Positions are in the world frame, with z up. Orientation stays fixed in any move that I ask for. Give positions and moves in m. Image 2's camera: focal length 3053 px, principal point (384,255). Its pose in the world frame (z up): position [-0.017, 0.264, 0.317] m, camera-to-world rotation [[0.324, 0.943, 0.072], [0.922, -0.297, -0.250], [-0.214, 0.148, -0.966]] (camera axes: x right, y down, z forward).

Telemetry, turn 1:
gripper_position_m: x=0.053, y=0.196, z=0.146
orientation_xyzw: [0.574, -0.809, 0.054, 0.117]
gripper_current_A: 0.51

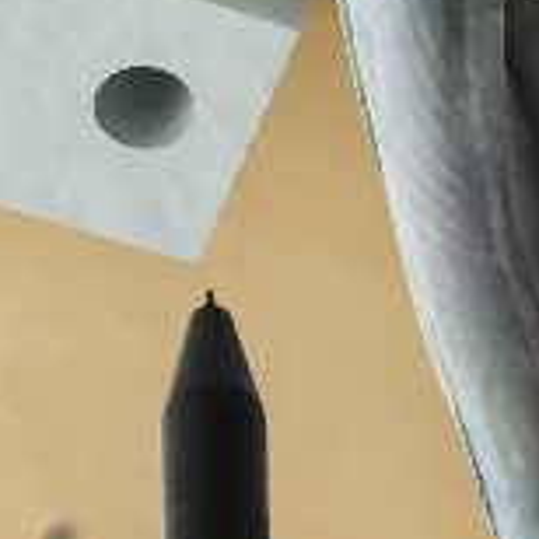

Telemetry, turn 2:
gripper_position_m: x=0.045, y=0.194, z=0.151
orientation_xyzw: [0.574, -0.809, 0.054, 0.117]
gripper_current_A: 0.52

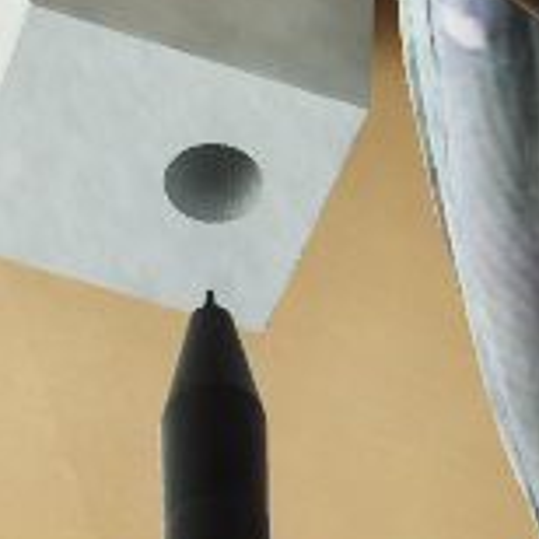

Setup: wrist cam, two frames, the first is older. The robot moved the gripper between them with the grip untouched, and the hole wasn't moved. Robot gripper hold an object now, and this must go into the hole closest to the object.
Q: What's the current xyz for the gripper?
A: x=0.045, y=0.194, z=0.151
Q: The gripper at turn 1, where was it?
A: x=0.053, y=0.196, z=0.146
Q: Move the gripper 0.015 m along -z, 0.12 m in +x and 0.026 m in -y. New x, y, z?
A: x=0.165, y=0.168, z=0.136
